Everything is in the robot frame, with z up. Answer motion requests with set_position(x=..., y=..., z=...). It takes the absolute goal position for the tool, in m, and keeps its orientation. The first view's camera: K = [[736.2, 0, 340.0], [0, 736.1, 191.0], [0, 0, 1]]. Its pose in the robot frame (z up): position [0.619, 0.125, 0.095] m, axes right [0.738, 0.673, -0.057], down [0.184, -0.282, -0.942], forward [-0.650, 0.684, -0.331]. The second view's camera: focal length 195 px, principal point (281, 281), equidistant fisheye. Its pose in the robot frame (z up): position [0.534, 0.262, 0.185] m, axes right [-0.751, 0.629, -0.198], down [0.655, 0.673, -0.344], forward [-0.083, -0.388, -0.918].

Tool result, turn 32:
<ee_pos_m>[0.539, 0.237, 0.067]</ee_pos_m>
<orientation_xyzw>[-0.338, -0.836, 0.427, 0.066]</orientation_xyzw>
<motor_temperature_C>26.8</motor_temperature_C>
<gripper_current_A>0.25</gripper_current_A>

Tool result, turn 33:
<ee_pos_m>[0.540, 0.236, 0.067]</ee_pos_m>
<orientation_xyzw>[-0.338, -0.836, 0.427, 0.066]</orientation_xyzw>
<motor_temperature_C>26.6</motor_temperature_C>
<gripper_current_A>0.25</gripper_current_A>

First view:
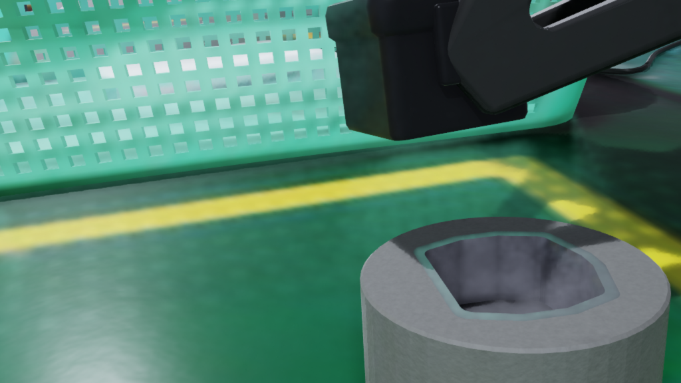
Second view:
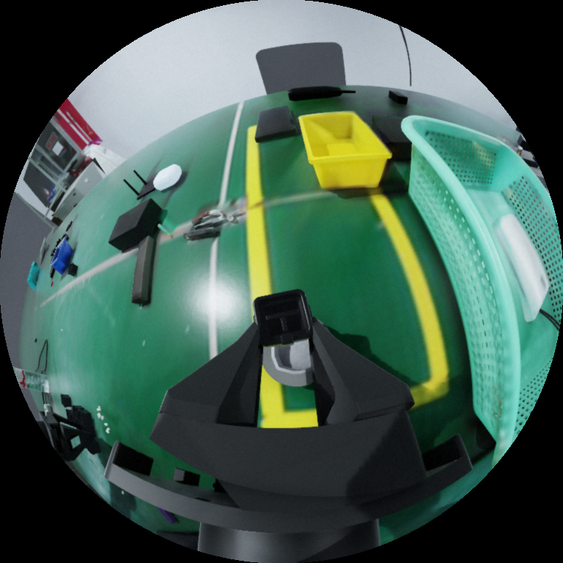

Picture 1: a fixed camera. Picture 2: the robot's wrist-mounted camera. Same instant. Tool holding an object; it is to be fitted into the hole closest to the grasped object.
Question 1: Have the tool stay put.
set_position(x=0.540, y=0.236, z=0.067)
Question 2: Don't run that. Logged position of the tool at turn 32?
[0.539, 0.237, 0.067]
